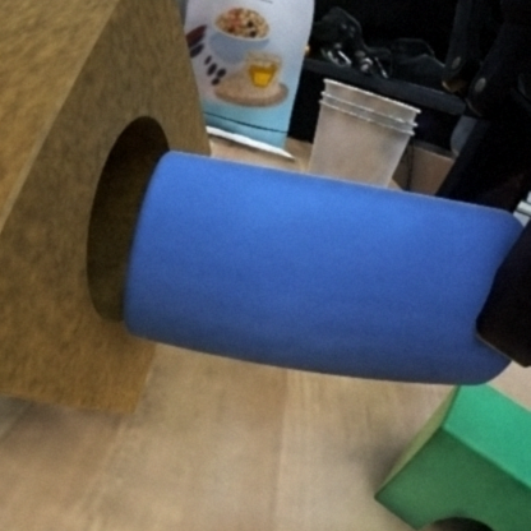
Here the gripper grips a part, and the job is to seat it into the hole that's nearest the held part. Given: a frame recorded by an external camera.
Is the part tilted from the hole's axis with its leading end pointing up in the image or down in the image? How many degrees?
up, 1°
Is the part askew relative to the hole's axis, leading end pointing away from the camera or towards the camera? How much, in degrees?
towards, 9°
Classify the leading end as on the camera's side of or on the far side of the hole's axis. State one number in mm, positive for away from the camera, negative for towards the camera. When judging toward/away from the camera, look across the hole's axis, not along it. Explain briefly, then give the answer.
Leading end at (151, 243), hole at (138, 221)
Gap along the axis ≈ 3.8 mm
Pushed straight in, it lands at (134, 240)
Its miss has a component of 0.7 px towards the camera
Scale that way ≈ 1.73 px/mm
Offset = 0.7 / 1.73 = 0.4 mm
Answer: -0.4
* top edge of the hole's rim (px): (156, 120)
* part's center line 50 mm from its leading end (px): (387, 285)
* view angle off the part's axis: 80°
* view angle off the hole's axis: 69°
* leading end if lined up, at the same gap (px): (155, 224)
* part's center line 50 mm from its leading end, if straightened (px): (400, 281)
